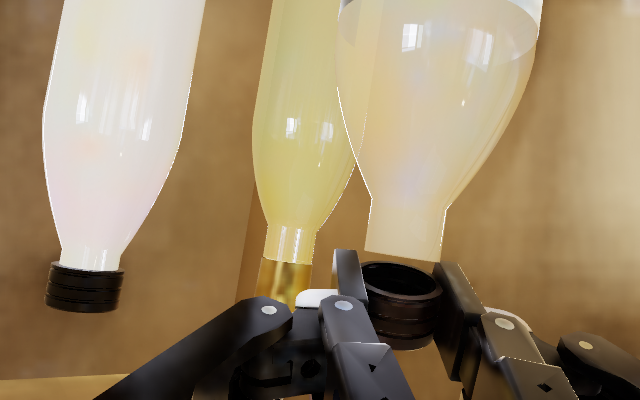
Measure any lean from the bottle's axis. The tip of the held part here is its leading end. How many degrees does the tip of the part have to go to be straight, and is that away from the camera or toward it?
19°, away from the camera
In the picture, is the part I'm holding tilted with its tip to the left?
No
